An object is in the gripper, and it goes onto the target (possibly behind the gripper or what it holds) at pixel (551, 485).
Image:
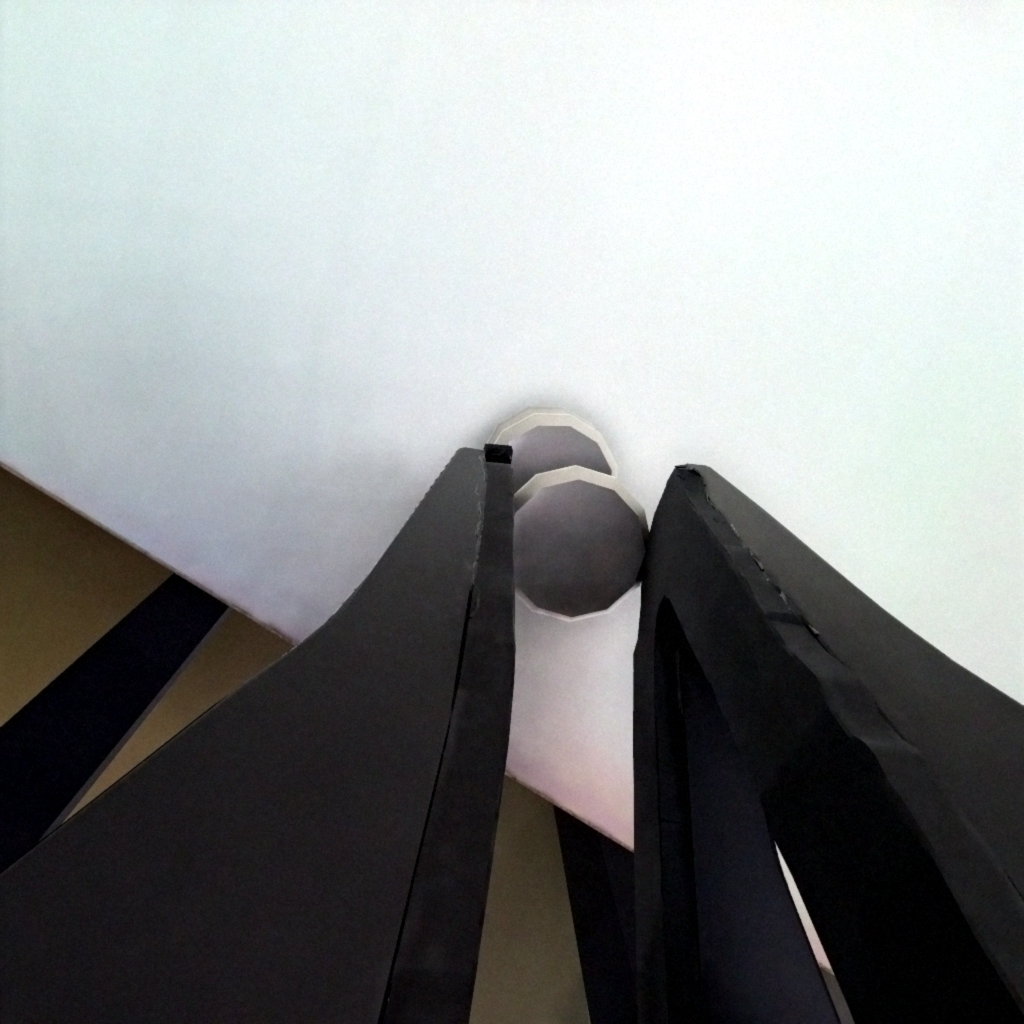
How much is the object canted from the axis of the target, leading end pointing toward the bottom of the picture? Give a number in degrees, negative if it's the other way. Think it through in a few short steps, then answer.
Leading end at (570, 539)
10 mm back along its center line: (581, 562)
If it were straight, that would be at (583, 569)
The difference has a component of 6.5 px toward the top of the picture
At about 10.02 px/mm, that's 6.5 / 10.02 = 0.6 mm
Its back end leans asin(0.6 / 10) = 3° that way, so its leading end points toward the bottom of the picture
Final answer: 3
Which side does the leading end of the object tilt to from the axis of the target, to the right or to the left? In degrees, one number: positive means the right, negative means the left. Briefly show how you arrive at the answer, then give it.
Leading end at (570, 539)
10 mm back along its center line: (581, 562)
If it were straight, that would be at (583, 569)
The difference has a component of 2.5 px to the left
At about 10.47 px/mm, that's 2.5 / 10.47 = 0.2 mm
Its back end leans asin(0.2 / 10) = 1° that way, so its leading end points to the right
Final answer: 1
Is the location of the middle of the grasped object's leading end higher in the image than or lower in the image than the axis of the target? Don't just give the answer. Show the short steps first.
Leading end at (570, 539), target at (551, 485)
Gap along the axis ≈ 9.0 mm
Pushed straight on, it lands at (561, 518)
Its miss has a component of 33.2 px toward the bottom of the picture
Scale that way ≈ 8.27 px/mm
Offset = 33.2 / 8.27 = 4.0 mm
Final answer: lower
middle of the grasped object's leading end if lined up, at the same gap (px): (560, 503)
